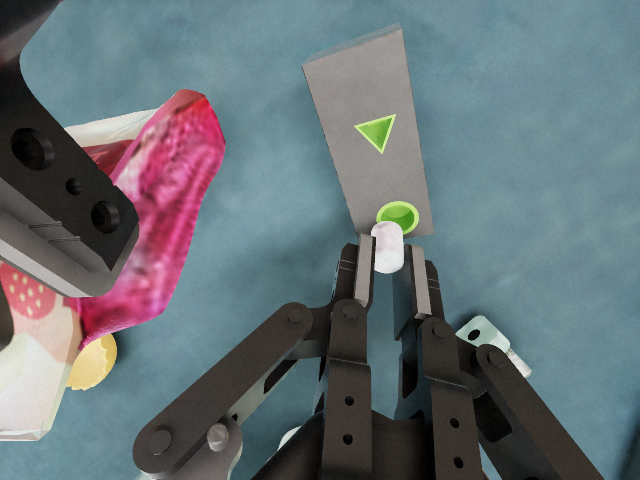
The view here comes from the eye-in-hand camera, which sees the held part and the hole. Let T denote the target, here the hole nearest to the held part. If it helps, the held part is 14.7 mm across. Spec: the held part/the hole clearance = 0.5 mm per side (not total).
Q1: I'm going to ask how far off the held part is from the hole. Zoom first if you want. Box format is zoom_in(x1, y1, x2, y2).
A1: zoom_in(340, 180, 440, 280)
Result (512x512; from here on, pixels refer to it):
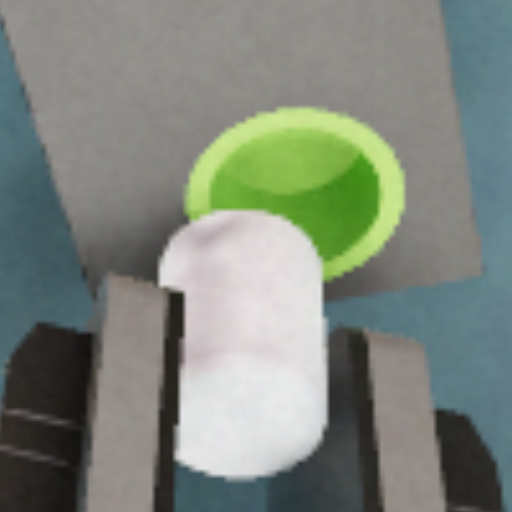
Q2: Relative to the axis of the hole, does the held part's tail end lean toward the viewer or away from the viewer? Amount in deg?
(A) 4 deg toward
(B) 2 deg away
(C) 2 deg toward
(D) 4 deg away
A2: D
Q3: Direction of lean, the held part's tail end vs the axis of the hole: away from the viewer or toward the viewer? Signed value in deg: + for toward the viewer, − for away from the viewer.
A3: -4
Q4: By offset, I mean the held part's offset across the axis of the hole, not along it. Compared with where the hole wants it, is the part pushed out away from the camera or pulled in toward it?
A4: Pushed out
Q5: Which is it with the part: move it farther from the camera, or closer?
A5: Move it closer to the camera, 5.5 mm.
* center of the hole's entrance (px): [294, 200]
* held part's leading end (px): [240, 264]
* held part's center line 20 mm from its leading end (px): [238, 416]
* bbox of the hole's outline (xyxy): [208, 128, 381, 267]
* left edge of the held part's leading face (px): [161, 268]
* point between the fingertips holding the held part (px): [228, 433]
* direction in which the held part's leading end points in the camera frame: [0.16, -0.67, 0.73]
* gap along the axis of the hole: 2.0 mm
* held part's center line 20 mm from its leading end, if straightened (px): [246, 404]
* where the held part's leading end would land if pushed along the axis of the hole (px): [239, 252]
